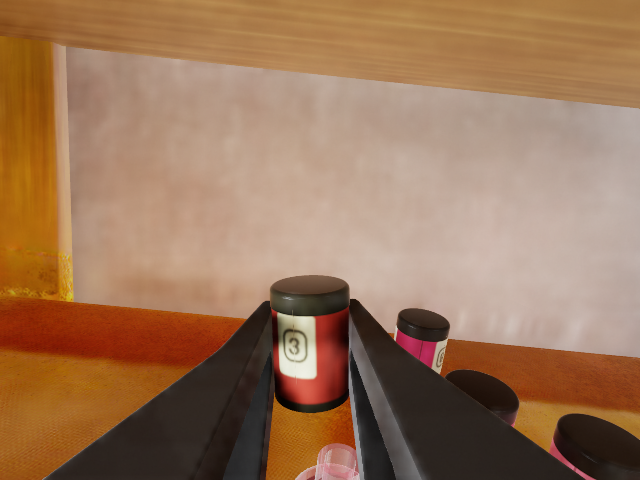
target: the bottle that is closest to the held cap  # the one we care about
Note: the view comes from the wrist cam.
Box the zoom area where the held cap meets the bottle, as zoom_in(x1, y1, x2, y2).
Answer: zoom_in(120, 170, 430, 480)
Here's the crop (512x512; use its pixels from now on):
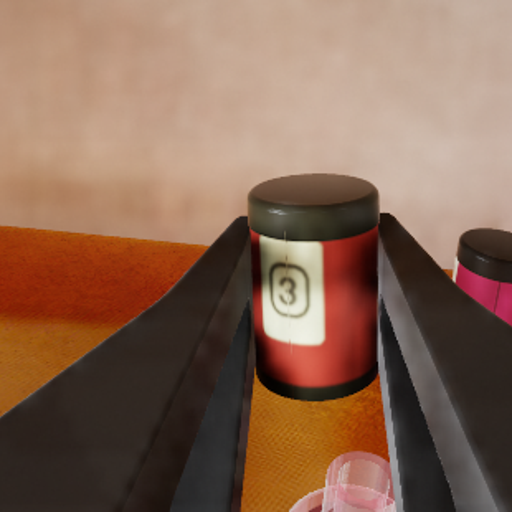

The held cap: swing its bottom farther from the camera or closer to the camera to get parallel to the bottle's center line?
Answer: farther

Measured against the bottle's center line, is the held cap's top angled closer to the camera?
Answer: no

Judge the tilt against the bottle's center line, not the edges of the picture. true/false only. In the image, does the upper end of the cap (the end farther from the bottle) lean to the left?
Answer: true

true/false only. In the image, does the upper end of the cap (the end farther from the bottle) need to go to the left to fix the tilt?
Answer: false
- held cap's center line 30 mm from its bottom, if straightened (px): [338, 203]
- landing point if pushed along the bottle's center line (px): [306, 453]
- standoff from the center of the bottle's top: 18.2 mm
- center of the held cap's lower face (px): [317, 364]
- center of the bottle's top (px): [363, 478]

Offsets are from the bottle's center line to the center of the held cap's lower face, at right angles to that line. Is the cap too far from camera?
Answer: Yes

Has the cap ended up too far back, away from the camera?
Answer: Yes
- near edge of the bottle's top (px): [361, 509]
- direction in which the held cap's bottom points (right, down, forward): [0.02, 0.99, 0.16]
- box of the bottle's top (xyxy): [326, 451, 400, 510]
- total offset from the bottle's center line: 11.2 mm
